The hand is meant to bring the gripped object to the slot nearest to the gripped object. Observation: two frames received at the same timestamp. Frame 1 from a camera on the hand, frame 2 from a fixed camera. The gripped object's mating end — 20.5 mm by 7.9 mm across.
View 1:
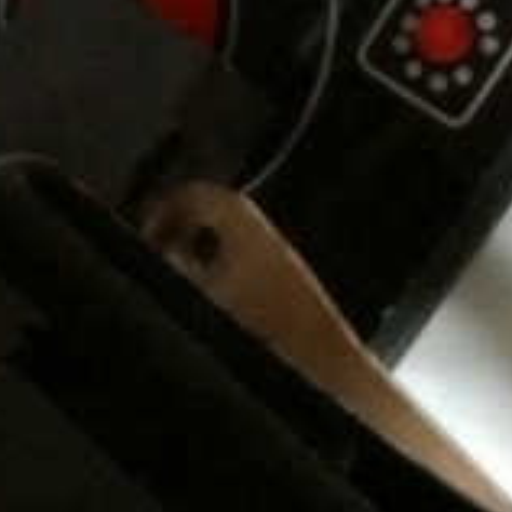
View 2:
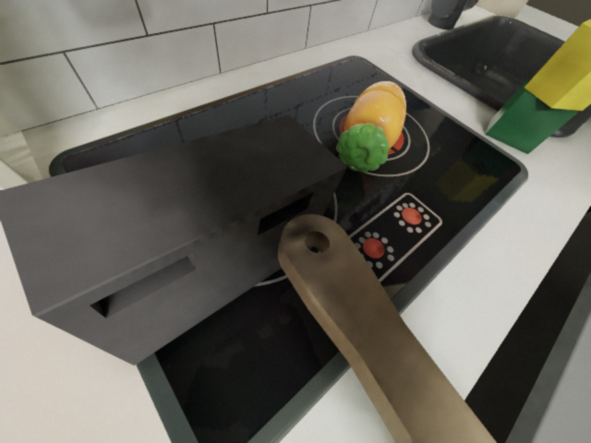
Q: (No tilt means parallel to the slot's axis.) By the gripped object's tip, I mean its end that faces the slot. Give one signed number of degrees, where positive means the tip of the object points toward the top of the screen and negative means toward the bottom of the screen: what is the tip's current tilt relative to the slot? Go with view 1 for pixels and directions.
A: 11
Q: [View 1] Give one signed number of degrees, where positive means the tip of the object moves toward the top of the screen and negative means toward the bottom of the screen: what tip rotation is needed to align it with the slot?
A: -11
